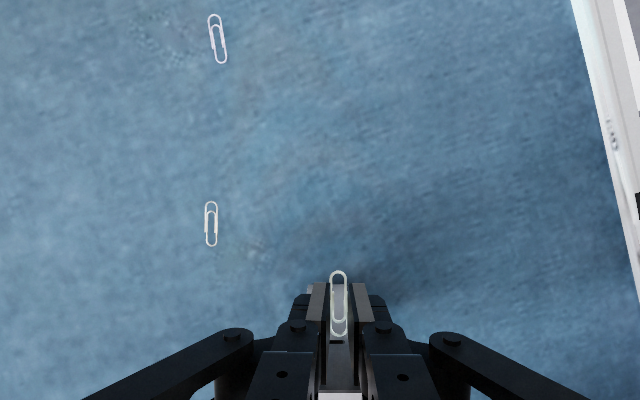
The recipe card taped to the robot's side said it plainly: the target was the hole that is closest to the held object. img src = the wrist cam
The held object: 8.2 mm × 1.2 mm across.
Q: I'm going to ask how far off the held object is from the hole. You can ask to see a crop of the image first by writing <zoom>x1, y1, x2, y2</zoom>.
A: <zoom>280, 270, 380, 370</zoom>
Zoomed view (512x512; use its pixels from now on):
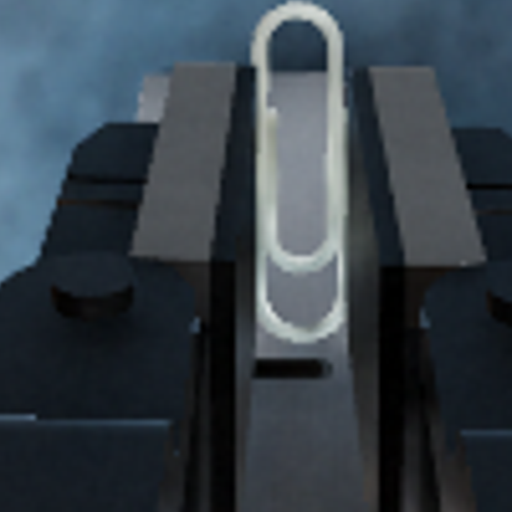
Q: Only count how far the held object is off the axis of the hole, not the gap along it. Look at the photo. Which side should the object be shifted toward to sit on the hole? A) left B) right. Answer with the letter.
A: A
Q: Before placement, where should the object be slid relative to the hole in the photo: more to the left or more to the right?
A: It should be slid more to the left.
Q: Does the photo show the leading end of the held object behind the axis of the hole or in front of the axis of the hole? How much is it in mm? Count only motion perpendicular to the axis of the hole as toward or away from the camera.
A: 0.1 mm behind
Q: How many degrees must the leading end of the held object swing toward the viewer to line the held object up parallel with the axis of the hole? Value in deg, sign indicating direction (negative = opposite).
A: 1
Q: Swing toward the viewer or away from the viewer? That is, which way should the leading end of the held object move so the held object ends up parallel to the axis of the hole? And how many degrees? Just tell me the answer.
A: 1 degree toward
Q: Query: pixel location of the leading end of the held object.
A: [302, 340]
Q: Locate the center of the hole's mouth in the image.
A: [261, 369]
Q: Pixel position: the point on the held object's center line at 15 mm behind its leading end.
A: [303, 165]
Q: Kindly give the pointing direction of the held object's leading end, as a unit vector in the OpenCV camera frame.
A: [0.00, 0.99, 0.11]
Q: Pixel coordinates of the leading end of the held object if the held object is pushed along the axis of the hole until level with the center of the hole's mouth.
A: [302, 368]
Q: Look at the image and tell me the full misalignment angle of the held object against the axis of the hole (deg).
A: 1
